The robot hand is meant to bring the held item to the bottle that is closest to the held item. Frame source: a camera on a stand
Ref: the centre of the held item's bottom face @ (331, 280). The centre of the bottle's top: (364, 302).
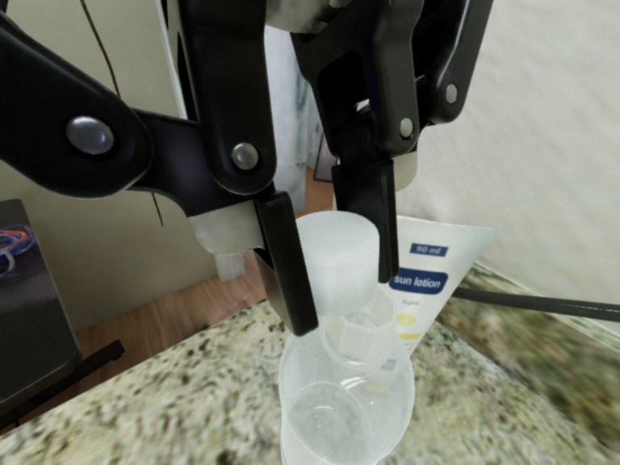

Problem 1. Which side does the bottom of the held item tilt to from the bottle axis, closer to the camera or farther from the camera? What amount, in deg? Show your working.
Bottom at (331, 280)
10 mm back along its center line: (329, 255)
If it were straight, that would be at (334, 256)
The difference has a component of 0.7 px farther from the camera
At about 2.11 px/mm, that's 0.7 / 2.11 = 0.3 mm
Its back end leans asin(0.3 / 10) = 2° that way, so its bottom points closer to the camera
Answer: 2° closer

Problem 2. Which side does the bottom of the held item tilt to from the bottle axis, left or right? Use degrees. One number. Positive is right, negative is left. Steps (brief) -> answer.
Bottom at (331, 280)
10 mm back along its center line: (329, 255)
If it were straight, that would be at (334, 256)
The difference has a component of 5.4 px left
At about 3.31 px/mm, that's 5.4 / 3.31 = 1.6 mm
Its back end leans asin(1.6 / 10) = 9° that way, so its bottom points right
Answer: 9
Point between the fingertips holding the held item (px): (334, 291)
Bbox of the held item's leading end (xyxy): [287, 254, 377, 316]
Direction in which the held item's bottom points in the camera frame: [0.10, 0.87, 0.49]
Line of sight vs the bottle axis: 42°
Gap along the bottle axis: 8.9 mm
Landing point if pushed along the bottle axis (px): (328, 298)
